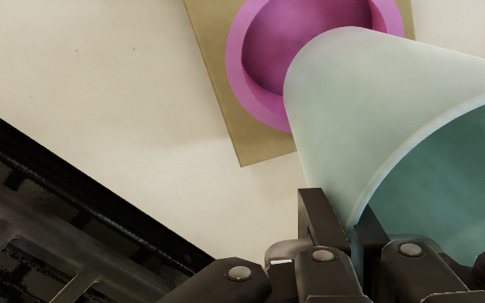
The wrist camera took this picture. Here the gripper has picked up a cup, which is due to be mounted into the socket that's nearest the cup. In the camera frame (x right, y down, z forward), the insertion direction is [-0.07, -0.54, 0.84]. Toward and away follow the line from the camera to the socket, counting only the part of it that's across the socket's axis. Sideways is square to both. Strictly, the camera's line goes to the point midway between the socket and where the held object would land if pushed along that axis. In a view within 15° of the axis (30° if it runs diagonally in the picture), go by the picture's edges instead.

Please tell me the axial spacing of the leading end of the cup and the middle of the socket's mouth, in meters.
0.0065 m
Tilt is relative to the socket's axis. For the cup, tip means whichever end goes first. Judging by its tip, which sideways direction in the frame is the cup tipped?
Left
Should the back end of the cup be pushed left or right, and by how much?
Left, 7°
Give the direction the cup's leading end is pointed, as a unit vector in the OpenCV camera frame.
[-0.15, -0.44, 0.88]
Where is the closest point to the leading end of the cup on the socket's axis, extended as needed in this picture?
(317, 60)
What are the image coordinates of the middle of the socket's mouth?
(314, 55)
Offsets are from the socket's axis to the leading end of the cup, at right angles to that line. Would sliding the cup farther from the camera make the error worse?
Yes
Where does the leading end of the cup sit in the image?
(341, 86)
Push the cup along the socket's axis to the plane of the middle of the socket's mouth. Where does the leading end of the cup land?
(337, 80)
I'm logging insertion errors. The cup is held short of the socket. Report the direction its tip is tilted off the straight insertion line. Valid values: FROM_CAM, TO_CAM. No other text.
FROM_CAM
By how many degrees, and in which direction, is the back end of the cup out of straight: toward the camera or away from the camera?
3°, toward the camera
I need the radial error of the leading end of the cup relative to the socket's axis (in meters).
0.0175 m
